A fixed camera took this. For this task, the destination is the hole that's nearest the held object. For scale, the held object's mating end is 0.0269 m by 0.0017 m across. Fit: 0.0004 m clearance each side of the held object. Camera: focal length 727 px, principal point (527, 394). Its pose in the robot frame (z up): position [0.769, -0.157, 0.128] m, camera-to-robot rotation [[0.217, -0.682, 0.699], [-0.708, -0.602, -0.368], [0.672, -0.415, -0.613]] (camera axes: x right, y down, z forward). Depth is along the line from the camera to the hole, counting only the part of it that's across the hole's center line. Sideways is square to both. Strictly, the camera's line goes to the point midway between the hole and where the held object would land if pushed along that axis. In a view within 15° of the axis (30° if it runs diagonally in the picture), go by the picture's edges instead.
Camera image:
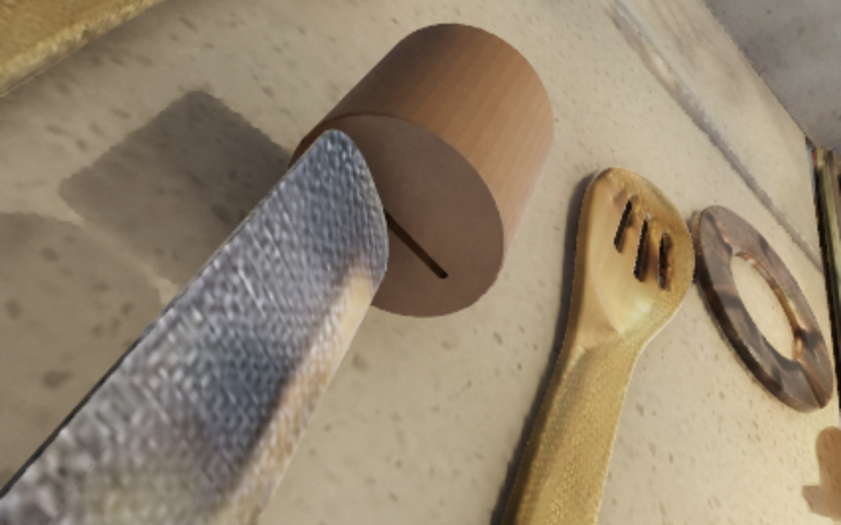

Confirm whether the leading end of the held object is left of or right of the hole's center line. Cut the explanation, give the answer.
left
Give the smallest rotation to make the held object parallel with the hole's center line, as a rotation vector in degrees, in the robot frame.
[0, -5, -4]
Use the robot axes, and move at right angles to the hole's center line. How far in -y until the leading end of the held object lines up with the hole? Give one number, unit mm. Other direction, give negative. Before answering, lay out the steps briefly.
Move right ≈ 8.1 mm, along [0.00, -0.99, 0.11]
Move away from the camera ≈ 7.9 mm, along [0.00, -0.11, -0.99]
y: 8.1 × -0.99 + 7.9 × -0.11 = -8.9 mm
So: 8.9
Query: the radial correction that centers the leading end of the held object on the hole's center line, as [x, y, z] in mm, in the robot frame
[0.0, -8.9, -7.0]
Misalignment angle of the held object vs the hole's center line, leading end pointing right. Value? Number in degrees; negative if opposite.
-4
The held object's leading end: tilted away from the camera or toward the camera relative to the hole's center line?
away
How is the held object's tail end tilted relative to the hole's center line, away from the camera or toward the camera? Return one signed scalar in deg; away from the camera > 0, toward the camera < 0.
-5
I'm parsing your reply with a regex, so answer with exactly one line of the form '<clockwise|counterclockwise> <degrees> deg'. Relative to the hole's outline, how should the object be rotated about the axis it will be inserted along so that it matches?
counterclockwise 28 deg
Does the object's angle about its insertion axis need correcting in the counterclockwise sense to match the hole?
Yes.
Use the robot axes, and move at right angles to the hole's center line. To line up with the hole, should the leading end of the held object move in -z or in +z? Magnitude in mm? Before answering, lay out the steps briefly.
Move right ≈ 8.1 mm, along [0.00, -0.99, 0.11]
Move away from the camera ≈ 7.9 mm, along [0.00, -0.11, -0.99]
z: 8.1 × 0.11 + 7.9 × -0.99 = -6.9 mm
So: 6.9 mm -z
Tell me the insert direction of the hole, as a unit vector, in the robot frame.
[1.00, 0.00, 0.00]
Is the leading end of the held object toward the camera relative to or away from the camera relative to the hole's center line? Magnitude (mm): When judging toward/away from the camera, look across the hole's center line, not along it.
7.9 mm toward
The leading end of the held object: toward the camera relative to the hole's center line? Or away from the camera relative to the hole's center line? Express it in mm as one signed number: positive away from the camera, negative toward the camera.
-7.9
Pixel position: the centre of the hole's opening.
(394, 226)
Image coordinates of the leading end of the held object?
(370, 179)
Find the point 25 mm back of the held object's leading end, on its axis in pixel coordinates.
(327, 257)
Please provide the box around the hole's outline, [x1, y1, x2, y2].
[336, 171, 447, 276]
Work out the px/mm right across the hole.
5.5
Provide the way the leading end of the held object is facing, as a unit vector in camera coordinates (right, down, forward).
[0.11, -0.68, 0.72]
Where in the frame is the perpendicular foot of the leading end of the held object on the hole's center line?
(387, 236)
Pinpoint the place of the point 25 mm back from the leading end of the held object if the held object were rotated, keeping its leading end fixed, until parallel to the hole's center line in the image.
(310, 258)
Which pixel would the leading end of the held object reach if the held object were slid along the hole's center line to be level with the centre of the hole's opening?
(377, 170)
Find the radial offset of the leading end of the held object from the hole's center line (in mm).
11.4
